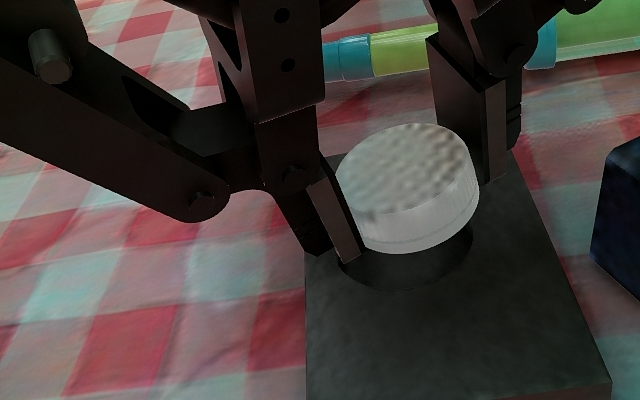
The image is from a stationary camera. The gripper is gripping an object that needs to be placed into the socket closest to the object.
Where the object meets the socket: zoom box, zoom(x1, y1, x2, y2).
zoom(270, 30, 640, 400)
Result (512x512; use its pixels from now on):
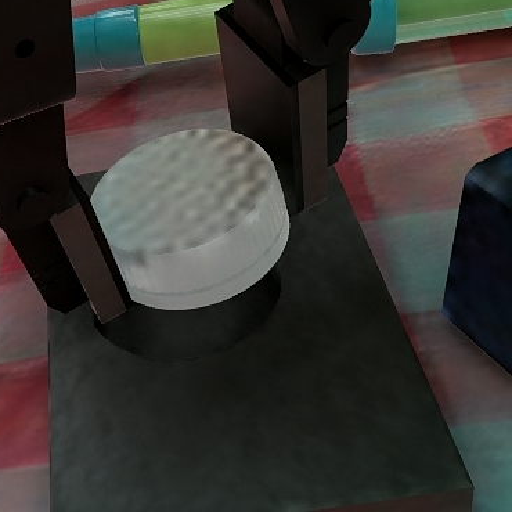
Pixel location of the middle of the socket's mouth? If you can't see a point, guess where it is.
x=181, y=284
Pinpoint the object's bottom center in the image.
x=195, y=239
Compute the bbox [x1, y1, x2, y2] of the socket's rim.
[86, 220, 281, 359]
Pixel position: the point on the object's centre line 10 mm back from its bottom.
x=181, y=201
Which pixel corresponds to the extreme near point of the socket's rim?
x=194, y=357
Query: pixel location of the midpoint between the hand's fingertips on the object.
x=183, y=210
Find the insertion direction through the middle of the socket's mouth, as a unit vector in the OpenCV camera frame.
[0.22, 0.74, 0.64]
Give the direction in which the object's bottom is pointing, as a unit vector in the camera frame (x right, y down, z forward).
[0.34, 0.70, 0.63]
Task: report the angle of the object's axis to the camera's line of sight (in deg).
48°
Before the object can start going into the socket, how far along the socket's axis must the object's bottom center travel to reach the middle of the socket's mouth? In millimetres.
14.7 mm
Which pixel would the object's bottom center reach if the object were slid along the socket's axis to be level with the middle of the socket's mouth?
x=204, y=292
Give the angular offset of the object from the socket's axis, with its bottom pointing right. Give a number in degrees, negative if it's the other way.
7
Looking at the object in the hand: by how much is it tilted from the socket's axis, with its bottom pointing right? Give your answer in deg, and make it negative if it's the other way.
7
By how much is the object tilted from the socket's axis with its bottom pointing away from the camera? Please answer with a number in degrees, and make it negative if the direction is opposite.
1
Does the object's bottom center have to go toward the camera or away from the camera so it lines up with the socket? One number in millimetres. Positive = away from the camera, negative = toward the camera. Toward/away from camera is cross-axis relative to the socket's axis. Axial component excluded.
3.6
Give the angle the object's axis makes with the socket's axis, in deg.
7°
